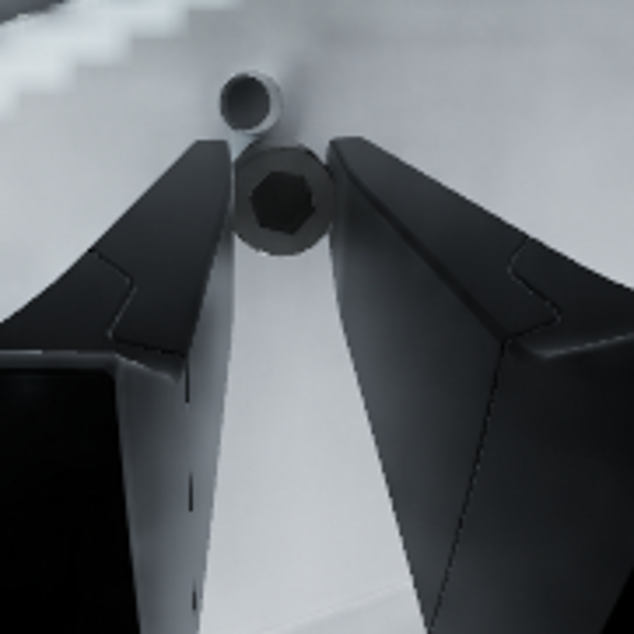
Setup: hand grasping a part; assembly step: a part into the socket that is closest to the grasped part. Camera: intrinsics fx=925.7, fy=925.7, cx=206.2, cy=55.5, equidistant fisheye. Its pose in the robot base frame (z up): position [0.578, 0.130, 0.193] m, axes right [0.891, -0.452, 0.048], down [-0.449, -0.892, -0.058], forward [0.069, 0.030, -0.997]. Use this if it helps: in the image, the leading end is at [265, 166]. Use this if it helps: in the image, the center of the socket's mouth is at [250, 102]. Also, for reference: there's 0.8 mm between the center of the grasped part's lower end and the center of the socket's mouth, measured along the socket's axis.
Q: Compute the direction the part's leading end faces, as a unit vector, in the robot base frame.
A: [0.08, 0.05, -1.00]
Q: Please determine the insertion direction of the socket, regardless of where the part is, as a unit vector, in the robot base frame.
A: [0.00, 0.00, -1.00]
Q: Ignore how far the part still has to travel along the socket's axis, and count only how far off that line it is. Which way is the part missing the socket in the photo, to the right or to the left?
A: It's missing it to the right.
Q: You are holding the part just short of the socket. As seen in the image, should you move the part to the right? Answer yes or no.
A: No
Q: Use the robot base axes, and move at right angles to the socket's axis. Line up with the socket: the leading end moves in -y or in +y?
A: +y
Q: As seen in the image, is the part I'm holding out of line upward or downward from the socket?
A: downward
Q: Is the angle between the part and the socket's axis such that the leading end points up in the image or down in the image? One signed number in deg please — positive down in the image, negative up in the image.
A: -5
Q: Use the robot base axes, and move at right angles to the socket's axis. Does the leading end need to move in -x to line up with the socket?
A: No
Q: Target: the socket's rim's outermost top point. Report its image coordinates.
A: [250, 70]
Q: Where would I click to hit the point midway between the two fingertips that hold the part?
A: [267, 180]
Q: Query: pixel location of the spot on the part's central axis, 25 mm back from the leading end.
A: [280, 197]
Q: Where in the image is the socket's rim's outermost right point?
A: [282, 102]
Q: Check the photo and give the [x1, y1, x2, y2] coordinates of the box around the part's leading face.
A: [236, 138, 294, 195]
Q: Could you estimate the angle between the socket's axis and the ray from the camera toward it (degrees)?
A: 6°
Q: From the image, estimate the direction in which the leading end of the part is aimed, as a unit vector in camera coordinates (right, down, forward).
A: [0.00, -0.02, 1.00]
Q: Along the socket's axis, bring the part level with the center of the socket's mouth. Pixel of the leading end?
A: [264, 166]
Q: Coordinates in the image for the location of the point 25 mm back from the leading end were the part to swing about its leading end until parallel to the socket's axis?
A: [289, 179]
